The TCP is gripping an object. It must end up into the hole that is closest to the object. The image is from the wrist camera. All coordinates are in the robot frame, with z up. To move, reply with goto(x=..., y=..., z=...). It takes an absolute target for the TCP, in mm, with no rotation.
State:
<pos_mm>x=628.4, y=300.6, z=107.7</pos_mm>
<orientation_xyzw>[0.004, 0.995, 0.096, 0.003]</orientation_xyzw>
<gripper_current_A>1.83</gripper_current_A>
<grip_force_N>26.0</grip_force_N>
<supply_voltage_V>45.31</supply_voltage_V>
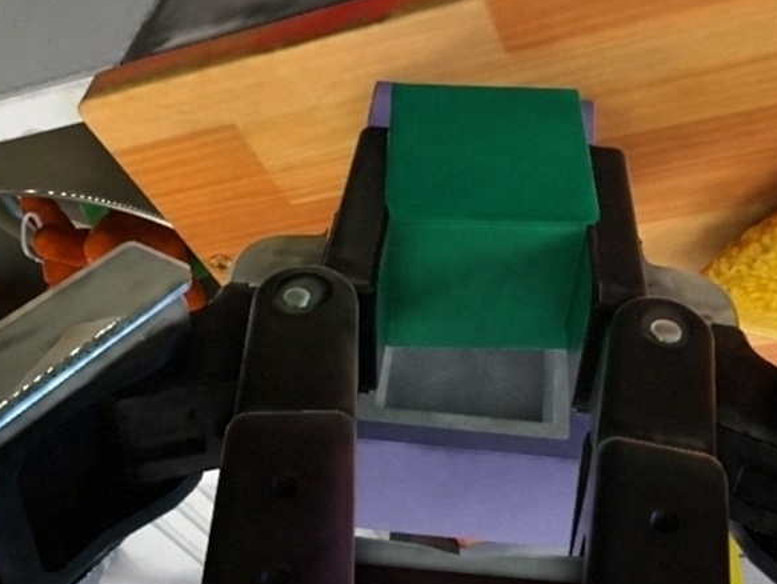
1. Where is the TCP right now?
x=628.4, y=300.6, z=107.7
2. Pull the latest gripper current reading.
1.83 A
